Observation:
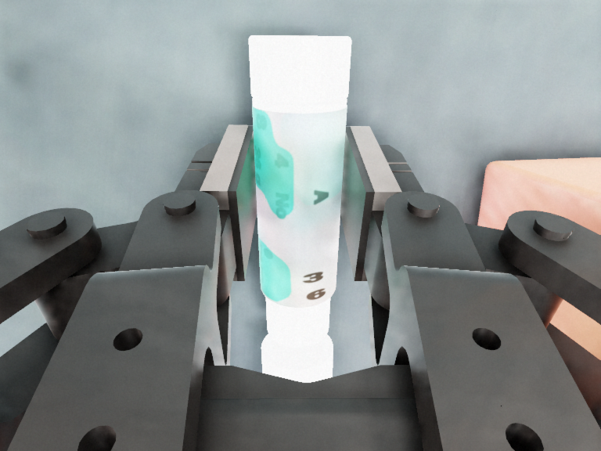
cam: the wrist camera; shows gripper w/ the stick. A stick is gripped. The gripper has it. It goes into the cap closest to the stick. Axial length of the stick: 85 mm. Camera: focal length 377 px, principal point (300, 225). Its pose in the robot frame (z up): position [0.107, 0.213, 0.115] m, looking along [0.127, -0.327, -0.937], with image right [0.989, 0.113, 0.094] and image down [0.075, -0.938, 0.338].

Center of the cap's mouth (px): (297, 344)
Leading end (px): (297, 325)
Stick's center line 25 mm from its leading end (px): (298, 260)
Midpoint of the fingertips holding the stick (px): (298, 171)
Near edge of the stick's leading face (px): (298, 348)
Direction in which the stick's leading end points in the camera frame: [-0.01, 0.89, 0.45]
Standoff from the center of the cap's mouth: 5.8 mm
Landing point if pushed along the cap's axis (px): (298, 340)
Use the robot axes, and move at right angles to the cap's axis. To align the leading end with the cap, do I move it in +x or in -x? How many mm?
0.5 mm -x
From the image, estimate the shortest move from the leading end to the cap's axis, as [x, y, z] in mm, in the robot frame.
[-0.5, -0.1, 2.2]
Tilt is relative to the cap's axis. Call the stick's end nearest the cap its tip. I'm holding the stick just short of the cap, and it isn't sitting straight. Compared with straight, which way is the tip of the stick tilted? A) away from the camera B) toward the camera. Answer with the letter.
A
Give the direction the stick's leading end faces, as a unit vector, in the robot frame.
[0.12, -0.99, -0.12]
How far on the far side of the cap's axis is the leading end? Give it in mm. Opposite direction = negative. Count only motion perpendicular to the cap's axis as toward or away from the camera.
2.2
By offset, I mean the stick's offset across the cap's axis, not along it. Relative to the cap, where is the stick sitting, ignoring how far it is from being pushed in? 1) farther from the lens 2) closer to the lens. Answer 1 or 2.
1
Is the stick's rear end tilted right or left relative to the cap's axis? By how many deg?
1° right
